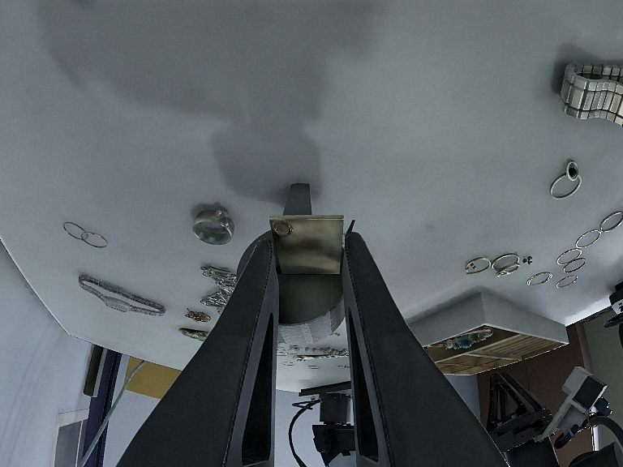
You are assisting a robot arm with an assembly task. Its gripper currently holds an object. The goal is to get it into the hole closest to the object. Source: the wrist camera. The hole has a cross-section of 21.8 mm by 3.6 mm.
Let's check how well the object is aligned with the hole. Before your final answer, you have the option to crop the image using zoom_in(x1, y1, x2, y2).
zoom_in(190, 140, 400, 350)
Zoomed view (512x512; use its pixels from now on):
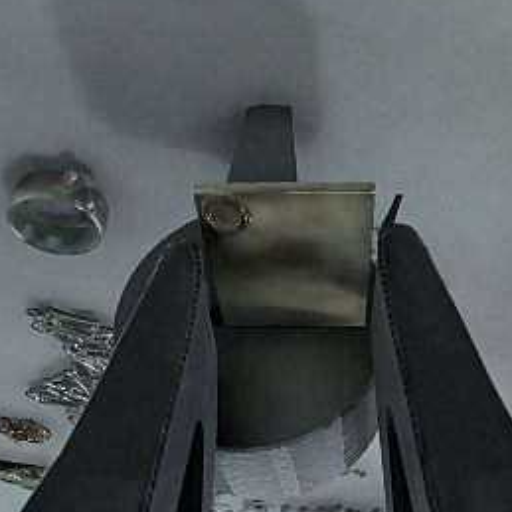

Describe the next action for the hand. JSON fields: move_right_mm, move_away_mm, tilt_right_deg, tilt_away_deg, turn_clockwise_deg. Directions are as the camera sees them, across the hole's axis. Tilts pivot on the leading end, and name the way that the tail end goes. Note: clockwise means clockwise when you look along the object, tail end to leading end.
{"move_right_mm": -5.8, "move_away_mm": 3.4, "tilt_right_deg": 0, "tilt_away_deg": 1, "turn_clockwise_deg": 1}

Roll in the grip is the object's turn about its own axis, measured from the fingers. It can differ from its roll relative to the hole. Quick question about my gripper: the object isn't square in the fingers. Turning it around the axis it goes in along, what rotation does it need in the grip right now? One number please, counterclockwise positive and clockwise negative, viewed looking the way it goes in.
2°

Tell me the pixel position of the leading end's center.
(294, 323)

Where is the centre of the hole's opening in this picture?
(248, 316)

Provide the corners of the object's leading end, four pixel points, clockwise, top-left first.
(226, 319), (364, 317), (364, 327), (226, 328)

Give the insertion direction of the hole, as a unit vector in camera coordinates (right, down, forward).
[0.08, 0.58, 0.81]

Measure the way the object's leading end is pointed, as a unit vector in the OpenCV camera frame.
[0.09, 0.57, 0.81]

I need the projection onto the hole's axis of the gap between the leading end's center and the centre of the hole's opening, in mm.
1.1 mm

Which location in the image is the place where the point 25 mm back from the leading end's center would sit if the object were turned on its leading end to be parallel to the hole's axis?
(275, 211)

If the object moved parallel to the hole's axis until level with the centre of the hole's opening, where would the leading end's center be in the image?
(295, 327)
